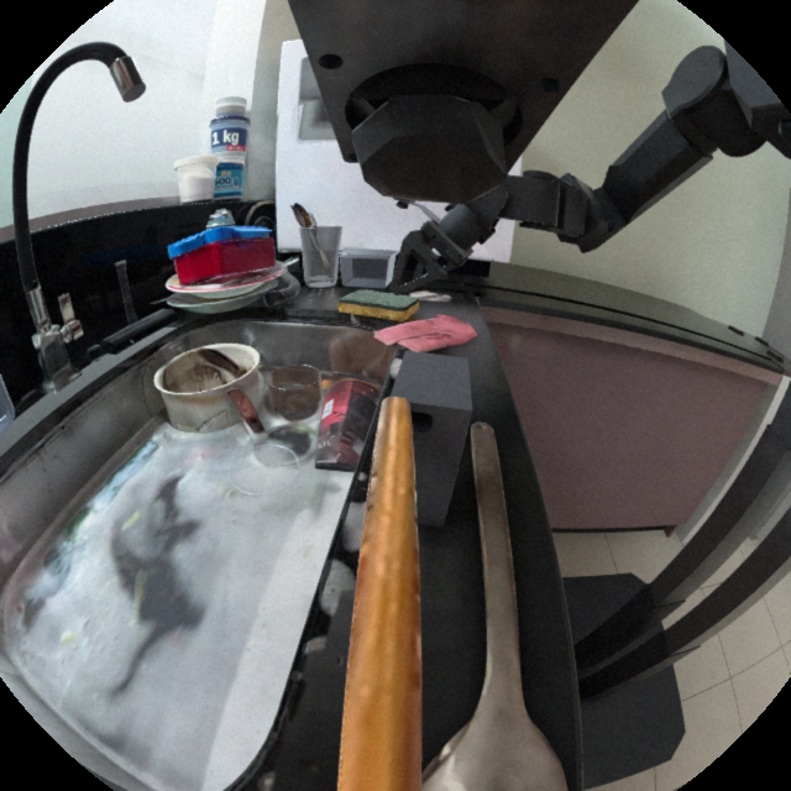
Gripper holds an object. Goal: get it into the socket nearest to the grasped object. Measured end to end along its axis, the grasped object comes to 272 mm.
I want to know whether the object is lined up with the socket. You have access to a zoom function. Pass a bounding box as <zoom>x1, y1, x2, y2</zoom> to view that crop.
<zoom>320, 340, 480, 500</zoom>
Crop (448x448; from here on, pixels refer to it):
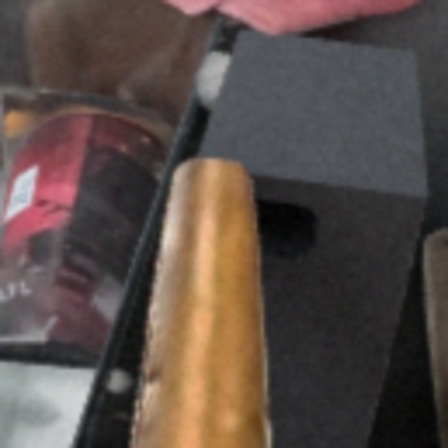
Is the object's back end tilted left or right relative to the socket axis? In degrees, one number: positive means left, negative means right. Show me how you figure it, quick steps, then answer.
Leading end at [211, 181]
30 mm back along its center line: [206, 336]
If it were straight, that would be at [171, 317]
The difference has a component of 37.6 px right
At about 8.74 px/mm, that's 37.6 / 8.74 = 4.3 mm
Its back end leans asin(4.3 / 30) = 8° that way, so its leading end points left
Final answer: -8
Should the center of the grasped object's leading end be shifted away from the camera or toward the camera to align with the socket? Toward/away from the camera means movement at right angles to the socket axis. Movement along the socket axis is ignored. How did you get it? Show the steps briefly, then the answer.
Leading end at [211, 181], socket at [269, 229]
Gap along the axis ≈ 4.6 mm
Pushed straight in, it lands at [216, 164]
Its miss has a component of 51.0 px toward the camera
Scale that way ≈ 5.67 px/mm
Offset = 51.0 / 5.67 = 9.0 mm
Final answer: Away
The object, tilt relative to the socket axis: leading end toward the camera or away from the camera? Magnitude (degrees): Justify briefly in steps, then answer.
Leading end at [211, 181]
30 mm back along its center line: [206, 336]
If it were straight, that would be at [171, 317]
The difference has a component of 12.8 px away from the camera
At about 6.44 px/mm, that's 12.8 / 6.44 = 2.0 mm
Its back end leans asin(2.0 / 30) = 4° that way, so its leading end points toward the camera
Final answer: Toward, 4°
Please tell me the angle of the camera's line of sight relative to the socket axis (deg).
35°
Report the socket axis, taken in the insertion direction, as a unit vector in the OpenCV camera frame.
[0.15, -0.50, 0.85]
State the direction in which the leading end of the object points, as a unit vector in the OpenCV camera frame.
[0.02, -0.58, 0.82]
